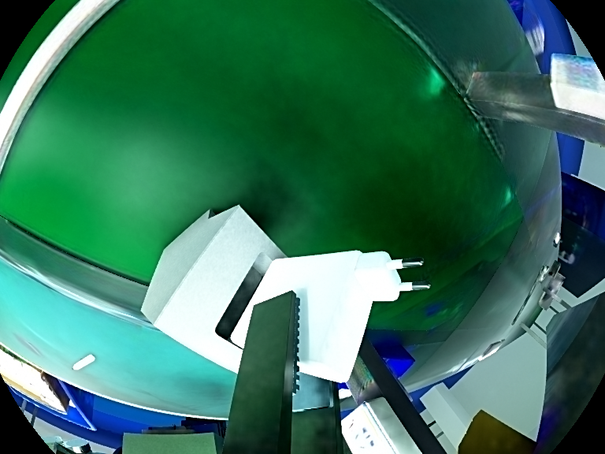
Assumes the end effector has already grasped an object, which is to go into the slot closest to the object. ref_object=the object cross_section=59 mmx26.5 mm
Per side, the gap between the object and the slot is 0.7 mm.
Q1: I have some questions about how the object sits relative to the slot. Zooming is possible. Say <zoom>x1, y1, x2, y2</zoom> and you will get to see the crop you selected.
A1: <zoom>170, 134, 490, 454</zoom>
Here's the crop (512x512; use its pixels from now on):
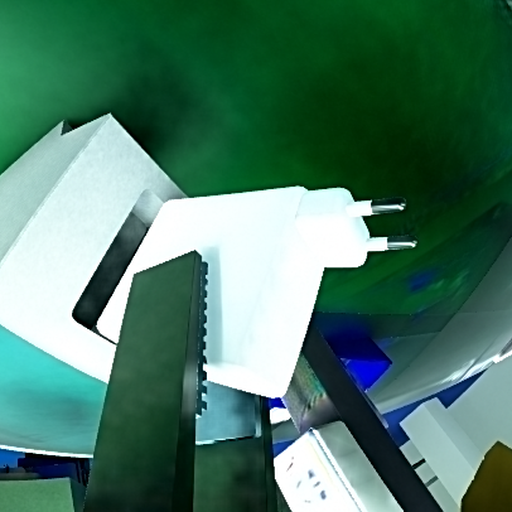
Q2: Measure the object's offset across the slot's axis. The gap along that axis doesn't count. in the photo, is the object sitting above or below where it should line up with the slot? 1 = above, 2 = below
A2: 2
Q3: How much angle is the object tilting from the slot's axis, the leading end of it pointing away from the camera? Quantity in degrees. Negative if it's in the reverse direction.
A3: -1
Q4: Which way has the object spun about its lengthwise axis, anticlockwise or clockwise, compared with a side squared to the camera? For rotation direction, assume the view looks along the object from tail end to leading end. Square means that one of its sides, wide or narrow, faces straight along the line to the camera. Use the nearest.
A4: clockwise
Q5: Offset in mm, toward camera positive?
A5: -5.5 mm
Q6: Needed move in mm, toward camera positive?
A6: 5.5 mm
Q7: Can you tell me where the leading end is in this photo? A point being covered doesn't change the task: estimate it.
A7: (151, 277)
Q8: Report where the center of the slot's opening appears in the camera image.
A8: (134, 267)
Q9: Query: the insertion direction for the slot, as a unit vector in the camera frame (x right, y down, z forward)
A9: [-0.73, 0.17, 0.66]
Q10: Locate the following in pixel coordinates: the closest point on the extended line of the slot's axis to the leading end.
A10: (141, 268)
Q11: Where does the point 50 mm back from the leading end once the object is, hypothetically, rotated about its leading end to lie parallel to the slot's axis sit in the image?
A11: (258, 289)
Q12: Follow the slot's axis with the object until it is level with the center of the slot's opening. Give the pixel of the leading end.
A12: (144, 276)
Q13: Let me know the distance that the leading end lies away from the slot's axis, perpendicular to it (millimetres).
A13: 6.2 mm
